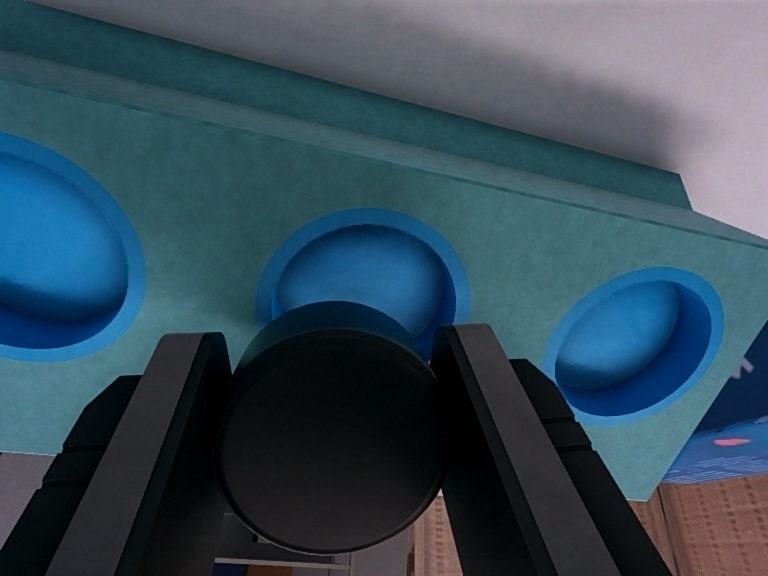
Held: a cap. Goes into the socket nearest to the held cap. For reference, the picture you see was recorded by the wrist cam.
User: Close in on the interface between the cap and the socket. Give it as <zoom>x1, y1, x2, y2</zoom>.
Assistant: <zoom>130, 140, 550, 560</zoom>
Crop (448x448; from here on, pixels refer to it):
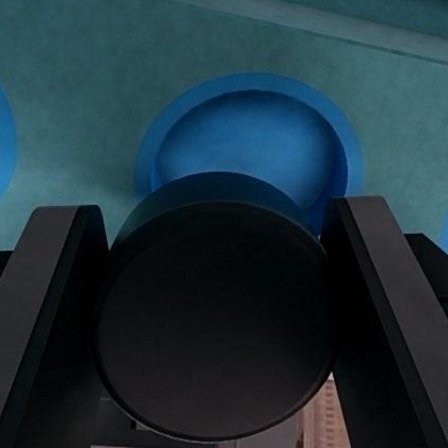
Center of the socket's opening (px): [251, 184]
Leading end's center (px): [218, 273]
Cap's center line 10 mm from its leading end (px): [218, 306]
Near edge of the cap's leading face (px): [207, 171]
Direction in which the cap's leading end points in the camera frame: [-0.11, -0.19, 0.97]
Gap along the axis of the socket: 15.7 mm
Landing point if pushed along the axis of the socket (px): [216, 215]
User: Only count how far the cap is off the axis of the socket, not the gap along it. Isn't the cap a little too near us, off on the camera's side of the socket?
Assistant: No
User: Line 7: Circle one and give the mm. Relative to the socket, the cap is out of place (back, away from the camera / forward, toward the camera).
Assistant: Back, away from the camera, 5.5 mm
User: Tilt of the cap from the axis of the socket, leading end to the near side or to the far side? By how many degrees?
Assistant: 14.5° to the far side
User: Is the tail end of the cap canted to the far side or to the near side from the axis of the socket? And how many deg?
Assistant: 14.5° to the near side
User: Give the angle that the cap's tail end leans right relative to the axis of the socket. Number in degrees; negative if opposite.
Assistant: +0.9
